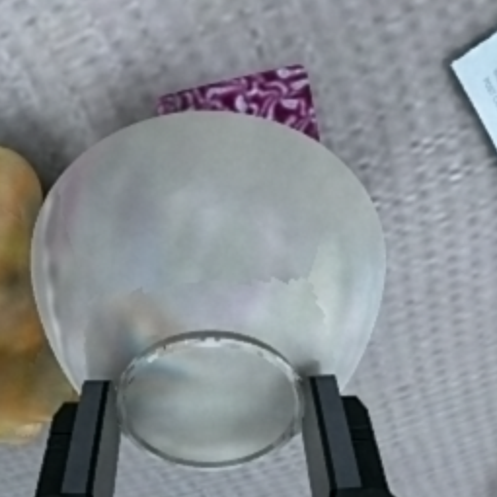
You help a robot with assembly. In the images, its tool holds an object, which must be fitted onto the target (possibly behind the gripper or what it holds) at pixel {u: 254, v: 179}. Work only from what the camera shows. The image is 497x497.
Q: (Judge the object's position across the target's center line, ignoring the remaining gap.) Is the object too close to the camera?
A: No.
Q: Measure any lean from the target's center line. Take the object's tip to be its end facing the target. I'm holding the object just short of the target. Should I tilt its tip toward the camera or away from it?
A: Toward the camera.
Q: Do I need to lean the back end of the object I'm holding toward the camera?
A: No.
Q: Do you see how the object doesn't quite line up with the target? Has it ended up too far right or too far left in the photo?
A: It's ended up too far left.
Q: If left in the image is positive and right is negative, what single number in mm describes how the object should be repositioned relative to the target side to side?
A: -19.2 mm
